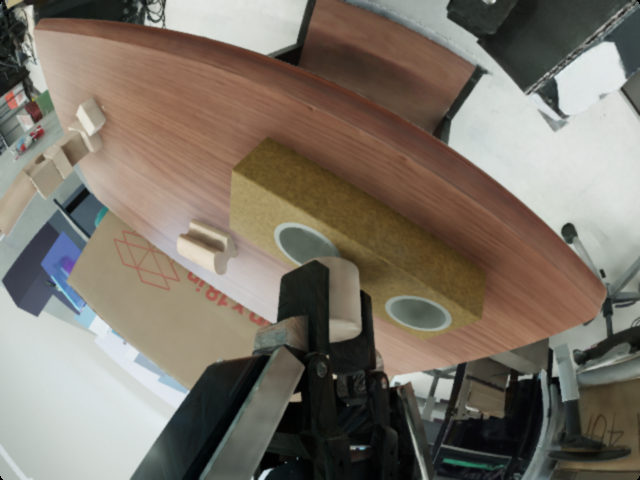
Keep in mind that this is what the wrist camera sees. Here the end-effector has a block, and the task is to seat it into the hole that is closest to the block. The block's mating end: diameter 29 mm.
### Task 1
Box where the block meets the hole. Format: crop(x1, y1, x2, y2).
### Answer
crop(230, 110, 450, 330)
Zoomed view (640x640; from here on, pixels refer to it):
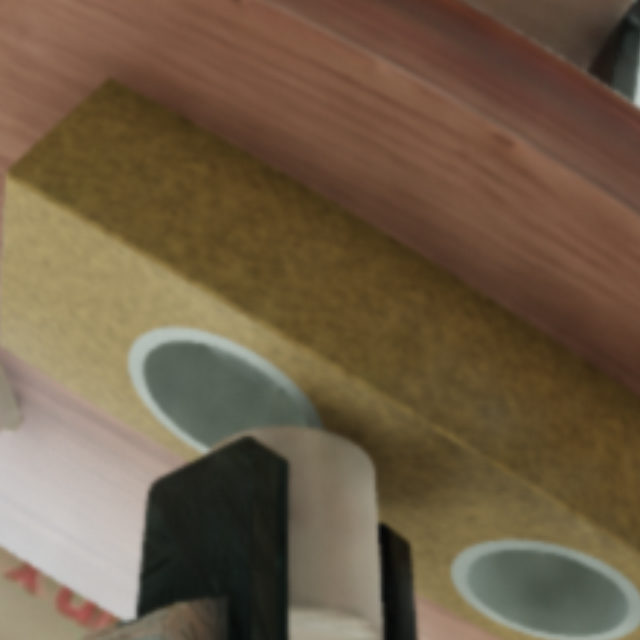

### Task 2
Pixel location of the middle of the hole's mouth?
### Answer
(223, 407)

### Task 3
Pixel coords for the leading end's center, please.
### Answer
(285, 475)

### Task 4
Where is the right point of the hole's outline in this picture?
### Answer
(304, 453)

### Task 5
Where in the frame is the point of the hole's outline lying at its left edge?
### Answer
(143, 362)

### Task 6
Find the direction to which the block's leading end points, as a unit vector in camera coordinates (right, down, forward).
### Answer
[0.02, -0.78, 0.63]

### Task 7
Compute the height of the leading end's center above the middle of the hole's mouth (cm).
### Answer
0.66

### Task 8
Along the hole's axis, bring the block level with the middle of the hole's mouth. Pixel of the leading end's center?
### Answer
(301, 444)

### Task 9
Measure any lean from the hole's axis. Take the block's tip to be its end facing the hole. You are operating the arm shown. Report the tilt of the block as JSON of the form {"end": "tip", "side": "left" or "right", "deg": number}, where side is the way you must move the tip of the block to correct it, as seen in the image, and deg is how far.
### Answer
{"end": "tip", "side": "right", "deg": 23}

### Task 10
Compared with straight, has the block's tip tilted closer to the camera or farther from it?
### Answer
Farther from the camera.

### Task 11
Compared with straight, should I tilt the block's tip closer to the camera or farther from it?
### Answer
Closer to the camera.

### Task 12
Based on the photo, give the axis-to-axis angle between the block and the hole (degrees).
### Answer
24
